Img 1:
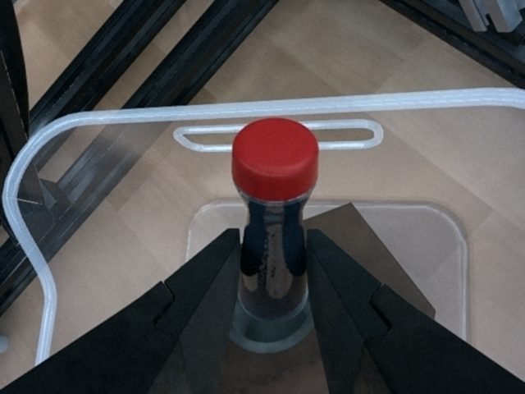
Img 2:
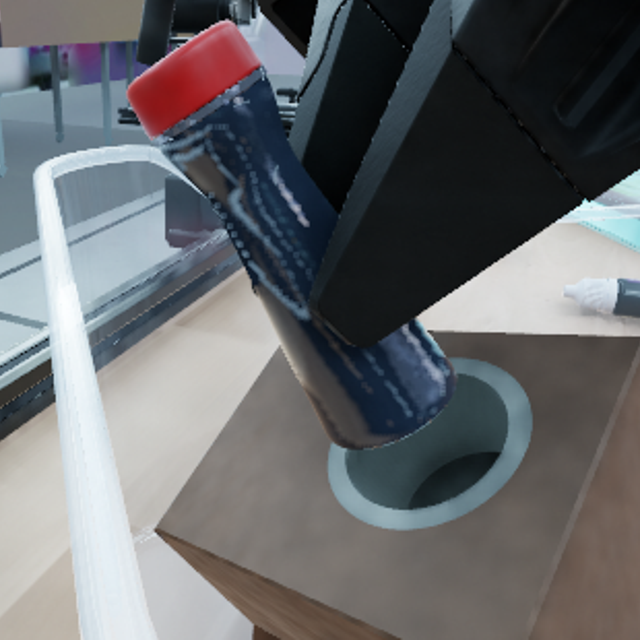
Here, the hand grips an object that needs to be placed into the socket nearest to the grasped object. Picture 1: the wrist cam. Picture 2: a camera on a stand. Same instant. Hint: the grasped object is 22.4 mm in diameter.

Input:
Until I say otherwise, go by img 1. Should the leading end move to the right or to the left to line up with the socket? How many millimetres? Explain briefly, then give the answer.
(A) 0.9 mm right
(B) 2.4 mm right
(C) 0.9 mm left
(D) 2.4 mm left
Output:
Leading end at (272, 290), socket at (269, 304)
Gap along the axis ≈ 7.0 mm
Pushed straight in, it lands at (276, 303)
Its miss has a component of 7.1 px to the right
Scale that way ≈ 3.01 px/mm
Offset = 7.1 / 3.01 = 2.4 mm
=> D
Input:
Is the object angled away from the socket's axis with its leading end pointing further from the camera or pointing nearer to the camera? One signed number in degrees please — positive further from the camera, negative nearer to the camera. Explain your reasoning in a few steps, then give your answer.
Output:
Leading end at (272, 290)
50 mm back along its center line: (274, 185)
If it were straight, that would be at (237, 169)
The difference has a component of 22.0 px nearer to the camera
At about 2.65 px/mm, that's 22.0 / 2.65 = 8.3 mm
Its rear end leans asin(8.3 / 50) = 10° that way, so its leading end points further from the camera
=> 10
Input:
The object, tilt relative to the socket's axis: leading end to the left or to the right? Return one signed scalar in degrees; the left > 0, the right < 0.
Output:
8
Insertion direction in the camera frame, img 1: [0.19, 0.73, 0.65]
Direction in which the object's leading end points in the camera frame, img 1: [0.01, 0.65, 0.76]
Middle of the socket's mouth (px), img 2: (421, 436)
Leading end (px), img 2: (391, 405)
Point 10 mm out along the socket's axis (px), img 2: (393, 397)
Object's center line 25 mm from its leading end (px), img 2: (312, 277)
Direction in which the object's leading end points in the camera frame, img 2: [0.55, 0.80, 0.24]
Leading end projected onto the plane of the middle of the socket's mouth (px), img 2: (410, 432)
